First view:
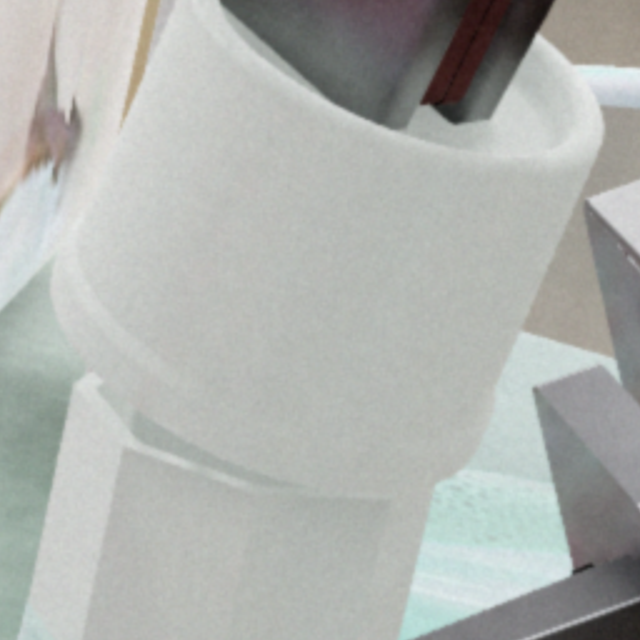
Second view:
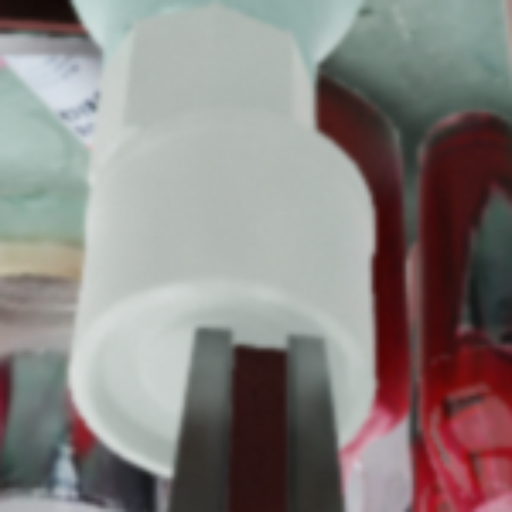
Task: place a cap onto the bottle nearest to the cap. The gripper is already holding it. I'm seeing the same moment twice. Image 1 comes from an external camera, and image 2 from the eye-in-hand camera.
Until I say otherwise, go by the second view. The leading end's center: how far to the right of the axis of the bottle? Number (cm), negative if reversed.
0.34
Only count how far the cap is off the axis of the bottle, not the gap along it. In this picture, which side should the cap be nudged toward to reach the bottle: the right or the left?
It should be nudged toward the left.
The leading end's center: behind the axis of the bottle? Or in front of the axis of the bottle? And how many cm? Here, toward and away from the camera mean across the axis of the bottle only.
0.19 cm in front
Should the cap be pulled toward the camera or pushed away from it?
pushed
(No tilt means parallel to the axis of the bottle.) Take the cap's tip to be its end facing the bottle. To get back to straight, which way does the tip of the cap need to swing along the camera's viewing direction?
Toward the camera
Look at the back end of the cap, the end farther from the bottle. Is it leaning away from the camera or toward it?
Toward it
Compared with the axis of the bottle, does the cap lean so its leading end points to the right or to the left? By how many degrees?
0°
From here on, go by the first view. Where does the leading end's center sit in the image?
[259, 368]
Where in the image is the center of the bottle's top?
[257, 419]
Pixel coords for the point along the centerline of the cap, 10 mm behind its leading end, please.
[312, 247]
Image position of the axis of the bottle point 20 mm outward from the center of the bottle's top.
[317, 152]
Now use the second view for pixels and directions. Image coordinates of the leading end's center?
[230, 216]
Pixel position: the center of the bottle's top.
[201, 189]
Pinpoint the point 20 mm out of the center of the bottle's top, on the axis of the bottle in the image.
[192, 338]
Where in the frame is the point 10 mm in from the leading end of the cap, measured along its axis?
[227, 278]
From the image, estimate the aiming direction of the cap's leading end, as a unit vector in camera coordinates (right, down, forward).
[0.03, -0.62, 0.78]
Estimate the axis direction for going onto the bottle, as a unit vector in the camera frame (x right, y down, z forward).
[0.03, -0.77, 0.64]
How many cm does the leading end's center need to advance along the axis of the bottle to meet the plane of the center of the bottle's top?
0.53 cm
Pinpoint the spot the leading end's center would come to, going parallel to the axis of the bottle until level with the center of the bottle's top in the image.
[232, 179]
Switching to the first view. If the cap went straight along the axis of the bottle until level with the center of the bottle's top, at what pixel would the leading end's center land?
[244, 438]
